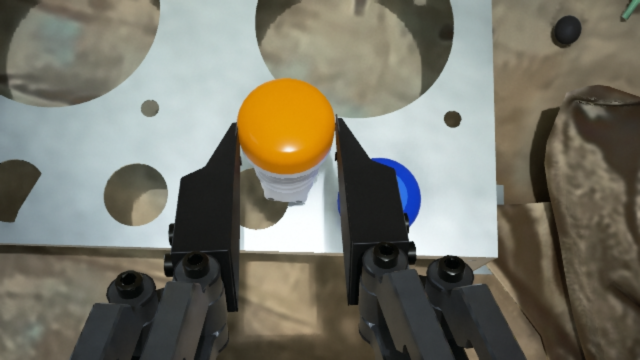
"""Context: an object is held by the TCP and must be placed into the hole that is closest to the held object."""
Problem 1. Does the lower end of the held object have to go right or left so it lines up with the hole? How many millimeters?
10.1 mm left

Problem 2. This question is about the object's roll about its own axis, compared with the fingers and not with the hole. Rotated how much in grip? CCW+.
-8°

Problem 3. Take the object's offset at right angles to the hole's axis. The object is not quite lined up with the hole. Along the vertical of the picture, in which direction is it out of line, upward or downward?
Upward

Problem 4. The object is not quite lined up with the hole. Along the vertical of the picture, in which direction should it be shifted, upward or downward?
Downward

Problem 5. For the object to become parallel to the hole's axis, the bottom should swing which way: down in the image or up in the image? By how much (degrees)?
12 degrees up

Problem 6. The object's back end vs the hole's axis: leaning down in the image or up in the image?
up

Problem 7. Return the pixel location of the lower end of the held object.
(287, 187)

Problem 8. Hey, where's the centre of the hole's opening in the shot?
(257, 198)

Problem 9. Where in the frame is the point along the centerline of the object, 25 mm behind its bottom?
(286, 155)

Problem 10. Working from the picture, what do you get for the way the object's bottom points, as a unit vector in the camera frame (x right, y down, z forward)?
[-0.04, 0.40, 0.91]

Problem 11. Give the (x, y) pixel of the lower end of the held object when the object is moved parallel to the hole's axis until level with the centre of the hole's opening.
(287, 189)

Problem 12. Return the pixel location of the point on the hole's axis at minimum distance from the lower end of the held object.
(256, 196)

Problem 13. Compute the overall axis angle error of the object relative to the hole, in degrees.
12
